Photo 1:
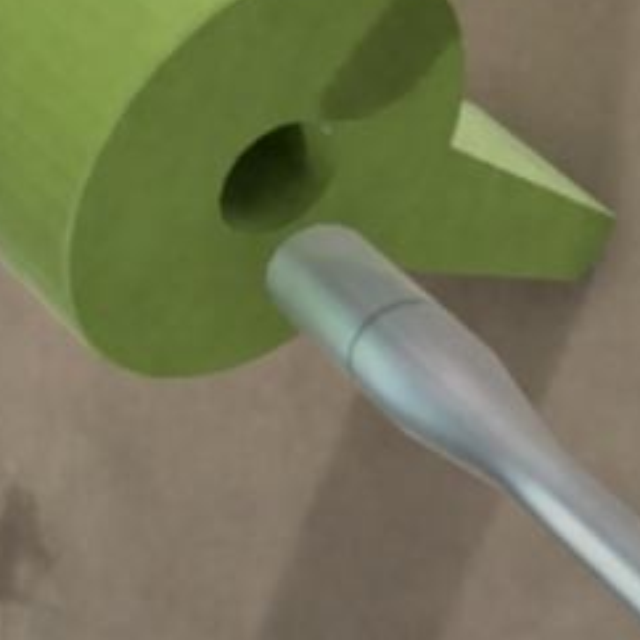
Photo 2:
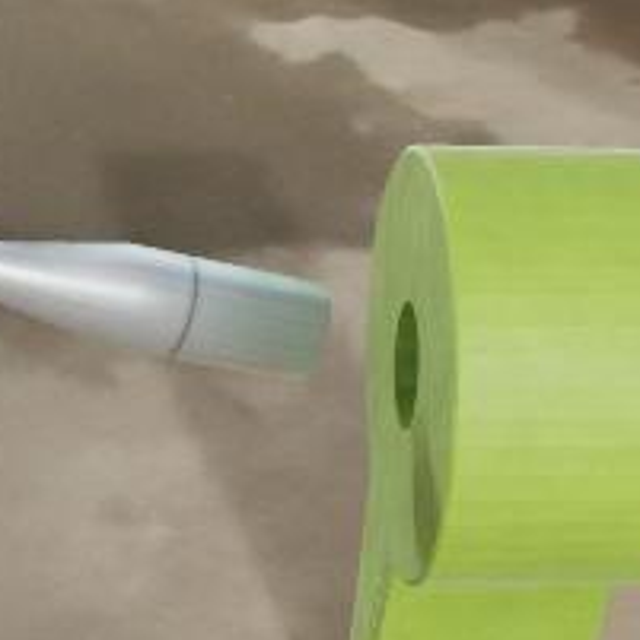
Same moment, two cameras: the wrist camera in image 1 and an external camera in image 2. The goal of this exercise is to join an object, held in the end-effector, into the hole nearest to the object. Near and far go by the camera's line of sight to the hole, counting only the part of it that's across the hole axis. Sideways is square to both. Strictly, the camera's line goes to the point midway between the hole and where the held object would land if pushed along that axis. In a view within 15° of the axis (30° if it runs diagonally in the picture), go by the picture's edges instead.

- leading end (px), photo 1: (319, 271)
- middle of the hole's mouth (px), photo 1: (280, 178)
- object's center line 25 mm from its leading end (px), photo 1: (426, 368)
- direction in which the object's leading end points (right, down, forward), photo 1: [-0.58, -0.50, 0.65]
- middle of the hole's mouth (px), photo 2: (406, 365)
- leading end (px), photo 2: (310, 332)
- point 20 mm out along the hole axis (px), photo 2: (269, 365)
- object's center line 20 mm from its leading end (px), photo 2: (182, 310)
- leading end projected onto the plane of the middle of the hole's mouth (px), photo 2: (402, 333)
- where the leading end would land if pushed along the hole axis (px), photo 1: (250, 211)

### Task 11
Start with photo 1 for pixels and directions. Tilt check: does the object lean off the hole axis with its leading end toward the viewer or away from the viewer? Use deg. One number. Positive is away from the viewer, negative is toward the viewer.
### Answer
16

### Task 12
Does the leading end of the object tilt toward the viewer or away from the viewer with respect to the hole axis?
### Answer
away

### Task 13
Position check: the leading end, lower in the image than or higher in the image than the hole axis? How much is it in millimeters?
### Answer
5.5 mm lower

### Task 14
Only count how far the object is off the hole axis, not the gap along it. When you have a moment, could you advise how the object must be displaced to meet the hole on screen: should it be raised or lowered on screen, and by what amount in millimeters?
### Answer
Raised, 5.5 mm
